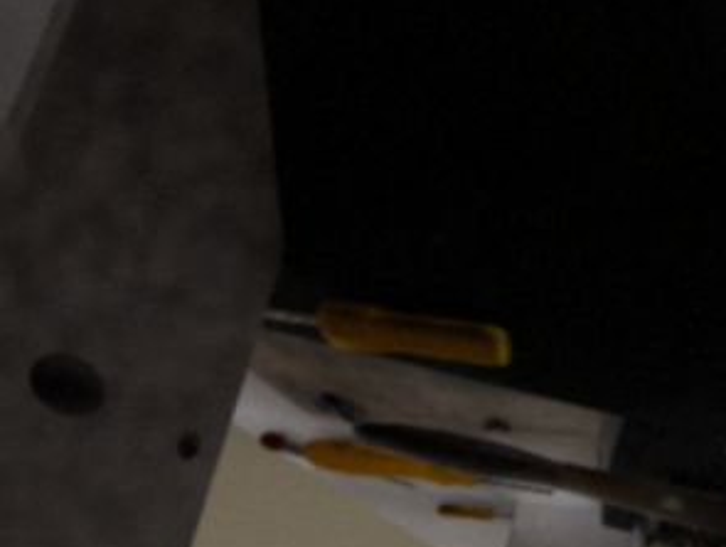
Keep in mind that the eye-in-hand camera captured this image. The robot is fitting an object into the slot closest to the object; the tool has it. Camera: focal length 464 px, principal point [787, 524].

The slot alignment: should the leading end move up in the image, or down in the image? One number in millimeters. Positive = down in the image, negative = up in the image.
3.5
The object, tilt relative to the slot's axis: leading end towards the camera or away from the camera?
Away
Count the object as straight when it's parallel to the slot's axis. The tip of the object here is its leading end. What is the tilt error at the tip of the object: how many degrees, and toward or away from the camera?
9.0° away from the camera
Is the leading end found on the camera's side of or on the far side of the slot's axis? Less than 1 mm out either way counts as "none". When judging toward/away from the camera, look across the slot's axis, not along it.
Far side
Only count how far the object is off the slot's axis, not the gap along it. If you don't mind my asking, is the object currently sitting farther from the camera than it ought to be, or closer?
farther
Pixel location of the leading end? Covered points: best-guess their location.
[352, 427]
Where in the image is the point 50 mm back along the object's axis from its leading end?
[659, 505]
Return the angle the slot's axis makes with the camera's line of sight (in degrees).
77.5°
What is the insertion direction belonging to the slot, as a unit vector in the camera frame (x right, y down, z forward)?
[-0.68, -0.20, -0.71]
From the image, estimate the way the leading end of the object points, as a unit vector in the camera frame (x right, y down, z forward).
[-0.78, -0.22, -0.59]
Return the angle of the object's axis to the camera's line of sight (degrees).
82.1°
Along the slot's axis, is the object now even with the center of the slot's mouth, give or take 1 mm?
No
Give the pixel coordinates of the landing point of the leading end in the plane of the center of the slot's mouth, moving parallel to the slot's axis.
[90, 360]
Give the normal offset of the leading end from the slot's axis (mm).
4.4 mm
